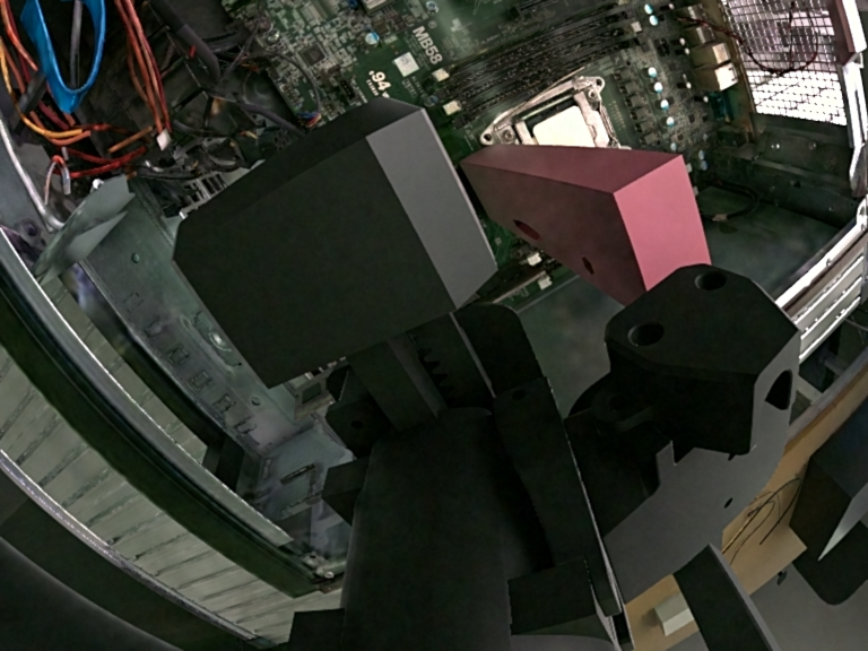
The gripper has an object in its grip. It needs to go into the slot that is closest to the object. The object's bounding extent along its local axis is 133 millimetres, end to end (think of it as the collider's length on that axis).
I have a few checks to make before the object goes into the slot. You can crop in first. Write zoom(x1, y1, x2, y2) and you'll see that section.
zoom(460, 160, 630, 330)
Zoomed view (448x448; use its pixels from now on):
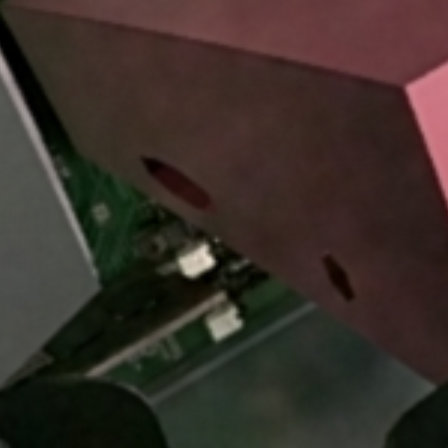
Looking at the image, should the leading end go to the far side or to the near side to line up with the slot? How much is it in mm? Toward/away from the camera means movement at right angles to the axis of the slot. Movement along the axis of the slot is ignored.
Hard to tell from this view: somewhere between 9.0 mm to the near side and 2.0 mm to the far side. I'd look again from closer, or from another side.
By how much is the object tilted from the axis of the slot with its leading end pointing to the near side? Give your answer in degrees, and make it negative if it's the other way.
-8
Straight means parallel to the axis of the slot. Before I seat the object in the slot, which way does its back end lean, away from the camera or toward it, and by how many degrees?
Toward the camera, by 8 degrees.
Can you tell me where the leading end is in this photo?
(183, 275)
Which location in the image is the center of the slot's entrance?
(176, 183)
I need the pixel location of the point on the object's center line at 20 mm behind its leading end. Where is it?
(95, 328)
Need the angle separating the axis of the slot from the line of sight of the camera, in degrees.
77 deg
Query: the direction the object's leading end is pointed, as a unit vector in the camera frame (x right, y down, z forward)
[0.86, -0.51, 0.06]
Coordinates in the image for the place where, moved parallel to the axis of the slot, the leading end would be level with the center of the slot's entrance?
(216, 256)
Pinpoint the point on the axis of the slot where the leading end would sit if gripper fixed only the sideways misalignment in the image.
(143, 203)
